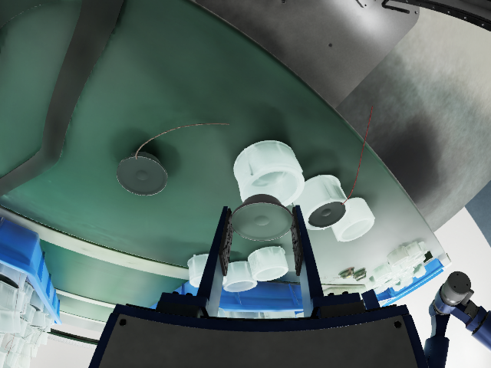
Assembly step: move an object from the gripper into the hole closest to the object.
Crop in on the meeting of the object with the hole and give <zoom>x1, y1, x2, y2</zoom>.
<zoom>180, 110, 330, 260</zoom>
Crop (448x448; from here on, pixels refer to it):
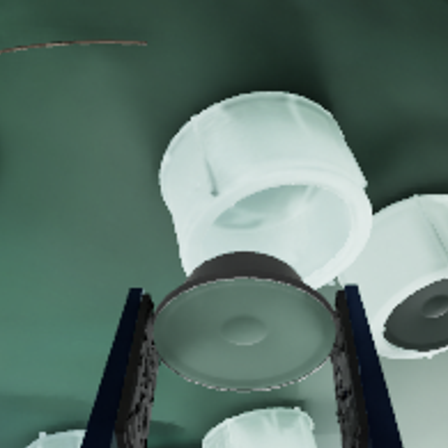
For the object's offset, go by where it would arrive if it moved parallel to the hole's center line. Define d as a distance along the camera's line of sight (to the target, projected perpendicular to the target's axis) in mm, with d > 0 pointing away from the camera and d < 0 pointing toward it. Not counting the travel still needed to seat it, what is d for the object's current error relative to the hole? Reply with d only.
-6.9
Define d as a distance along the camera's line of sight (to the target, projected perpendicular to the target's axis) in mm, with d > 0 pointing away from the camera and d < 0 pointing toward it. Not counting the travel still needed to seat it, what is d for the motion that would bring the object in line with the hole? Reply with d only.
6.9
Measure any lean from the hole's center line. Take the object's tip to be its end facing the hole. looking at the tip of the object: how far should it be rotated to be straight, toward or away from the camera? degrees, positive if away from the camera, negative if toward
-6°
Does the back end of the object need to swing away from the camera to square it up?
Yes
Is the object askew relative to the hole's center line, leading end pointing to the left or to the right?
Right
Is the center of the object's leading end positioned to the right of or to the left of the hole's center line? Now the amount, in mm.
Left, 14.1 mm
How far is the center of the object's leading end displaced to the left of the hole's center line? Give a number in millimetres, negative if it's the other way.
14.1
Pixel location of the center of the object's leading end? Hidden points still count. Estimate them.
(244, 287)
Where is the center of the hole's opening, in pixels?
(279, 243)
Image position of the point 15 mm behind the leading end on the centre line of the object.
(244, 327)
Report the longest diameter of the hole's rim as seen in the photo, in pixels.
156 px
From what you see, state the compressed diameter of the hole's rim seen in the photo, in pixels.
101 px
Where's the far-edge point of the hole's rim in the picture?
(291, 289)
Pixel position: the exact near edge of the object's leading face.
(231, 248)
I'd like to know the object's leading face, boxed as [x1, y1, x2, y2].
[187, 247, 300, 322]
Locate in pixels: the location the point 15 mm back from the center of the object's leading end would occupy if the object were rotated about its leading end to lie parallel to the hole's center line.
(255, 328)
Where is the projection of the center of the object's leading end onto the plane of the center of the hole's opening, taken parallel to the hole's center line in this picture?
(232, 243)
